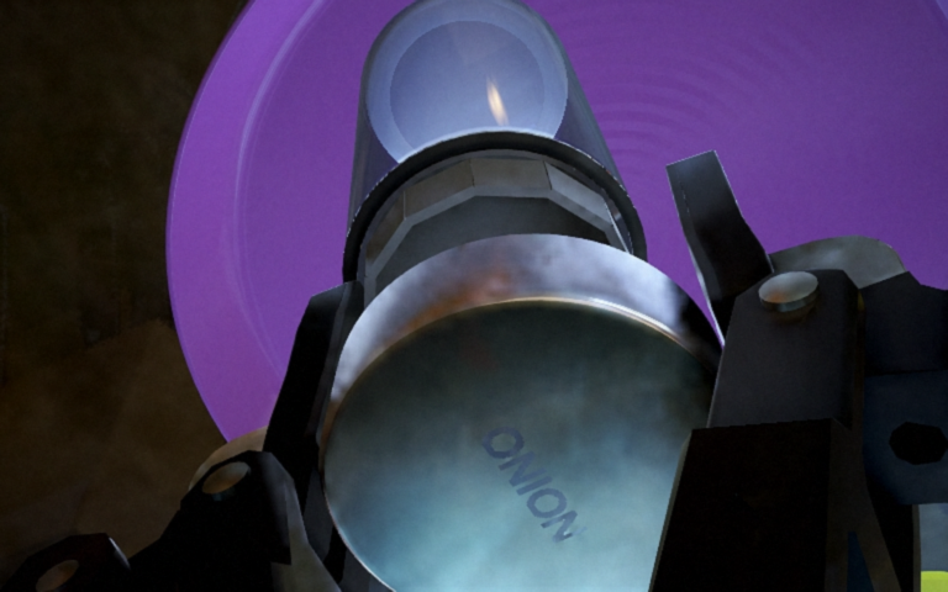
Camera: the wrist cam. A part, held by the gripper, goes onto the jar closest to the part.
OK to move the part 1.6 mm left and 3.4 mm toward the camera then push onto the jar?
Not yet. That move goes the wrong way. Swing the part's back end 5° right, pivoting on its leading end. Move the part 1.6 mm left and 3.4 mm away from the camera. Then slide it straight on.
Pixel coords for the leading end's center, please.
(530, 409)
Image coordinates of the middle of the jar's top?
(501, 311)
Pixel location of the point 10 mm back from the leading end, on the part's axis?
(533, 466)
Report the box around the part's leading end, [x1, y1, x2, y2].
[334, 232, 728, 556]
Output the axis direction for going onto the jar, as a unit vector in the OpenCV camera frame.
[-0.06, -0.50, 0.87]
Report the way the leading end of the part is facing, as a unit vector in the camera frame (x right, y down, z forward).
[0.02, -0.49, 0.87]
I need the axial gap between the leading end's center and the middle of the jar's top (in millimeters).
27.1 mm
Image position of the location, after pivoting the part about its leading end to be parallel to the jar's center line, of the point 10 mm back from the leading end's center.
(540, 466)
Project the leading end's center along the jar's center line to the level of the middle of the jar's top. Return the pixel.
(509, 288)
